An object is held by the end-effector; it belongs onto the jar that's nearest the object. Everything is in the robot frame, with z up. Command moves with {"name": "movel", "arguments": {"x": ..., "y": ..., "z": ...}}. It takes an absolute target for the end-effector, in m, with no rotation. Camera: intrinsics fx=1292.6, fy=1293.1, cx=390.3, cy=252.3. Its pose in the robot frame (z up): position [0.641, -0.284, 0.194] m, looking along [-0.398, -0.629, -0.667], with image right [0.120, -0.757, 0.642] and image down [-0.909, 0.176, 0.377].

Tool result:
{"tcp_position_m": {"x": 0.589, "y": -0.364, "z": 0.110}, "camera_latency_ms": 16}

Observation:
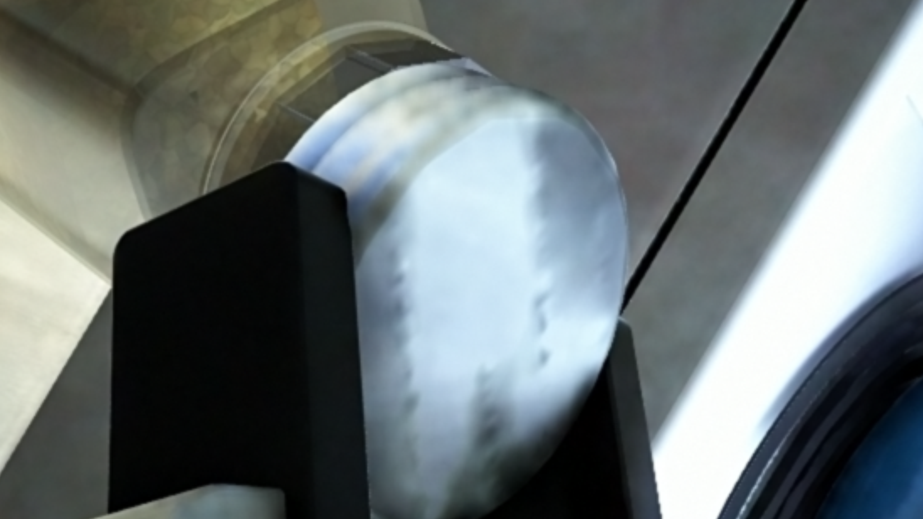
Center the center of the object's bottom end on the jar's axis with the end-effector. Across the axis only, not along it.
{"name": "movel", "arguments": {"x": 0.589, "y": -0.374, "z": 0.110}}
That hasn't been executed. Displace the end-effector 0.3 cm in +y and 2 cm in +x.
{"name": "movel", "arguments": {"x": 0.609, "y": -0.361, "z": 0.110}}
